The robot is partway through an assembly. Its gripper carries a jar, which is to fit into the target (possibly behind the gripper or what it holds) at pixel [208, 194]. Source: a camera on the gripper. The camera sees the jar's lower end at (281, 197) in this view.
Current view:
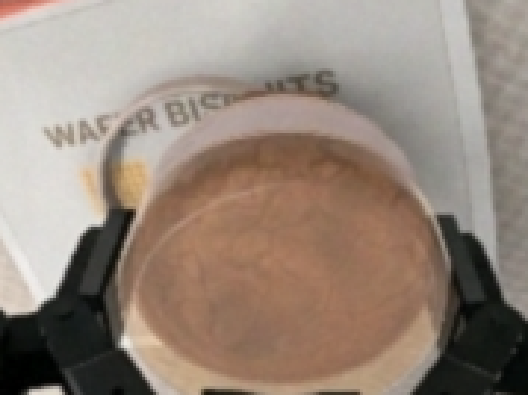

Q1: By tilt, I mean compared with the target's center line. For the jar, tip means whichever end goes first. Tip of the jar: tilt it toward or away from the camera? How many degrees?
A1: Toward, 6.7°

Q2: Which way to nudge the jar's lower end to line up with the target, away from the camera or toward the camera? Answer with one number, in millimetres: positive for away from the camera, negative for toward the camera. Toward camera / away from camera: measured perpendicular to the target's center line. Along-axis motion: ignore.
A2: +10.1

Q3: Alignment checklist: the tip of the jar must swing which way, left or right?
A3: right

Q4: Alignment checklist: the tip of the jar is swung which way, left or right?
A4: left
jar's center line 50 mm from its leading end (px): (283, 289)
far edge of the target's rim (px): (197, 275)
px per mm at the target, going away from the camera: 2.3
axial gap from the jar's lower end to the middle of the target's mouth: 8.9 mm
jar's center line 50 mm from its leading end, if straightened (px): (272, 305)
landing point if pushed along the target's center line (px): (282, 183)
